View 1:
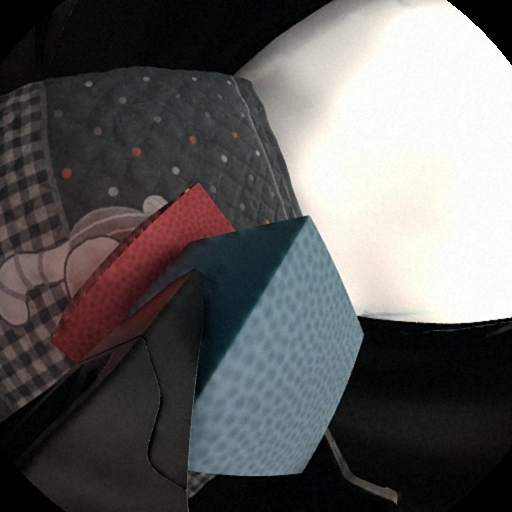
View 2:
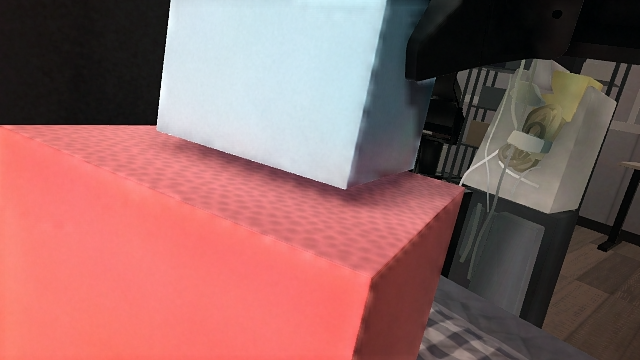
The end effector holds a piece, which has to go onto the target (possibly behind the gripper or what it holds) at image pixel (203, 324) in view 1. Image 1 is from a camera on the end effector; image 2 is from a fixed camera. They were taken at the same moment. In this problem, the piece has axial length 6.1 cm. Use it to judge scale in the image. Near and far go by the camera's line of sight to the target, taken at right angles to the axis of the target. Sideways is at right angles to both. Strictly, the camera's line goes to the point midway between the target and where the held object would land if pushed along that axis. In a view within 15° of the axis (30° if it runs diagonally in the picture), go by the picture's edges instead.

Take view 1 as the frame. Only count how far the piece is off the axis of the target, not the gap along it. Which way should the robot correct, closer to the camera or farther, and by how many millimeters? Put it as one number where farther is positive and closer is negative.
+5.2 mm
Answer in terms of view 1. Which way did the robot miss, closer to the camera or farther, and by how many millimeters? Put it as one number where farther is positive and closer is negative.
-5.2 mm
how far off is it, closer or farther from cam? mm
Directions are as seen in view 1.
closer, 5.2 mm
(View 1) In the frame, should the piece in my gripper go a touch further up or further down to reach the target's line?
up
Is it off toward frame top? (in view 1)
No
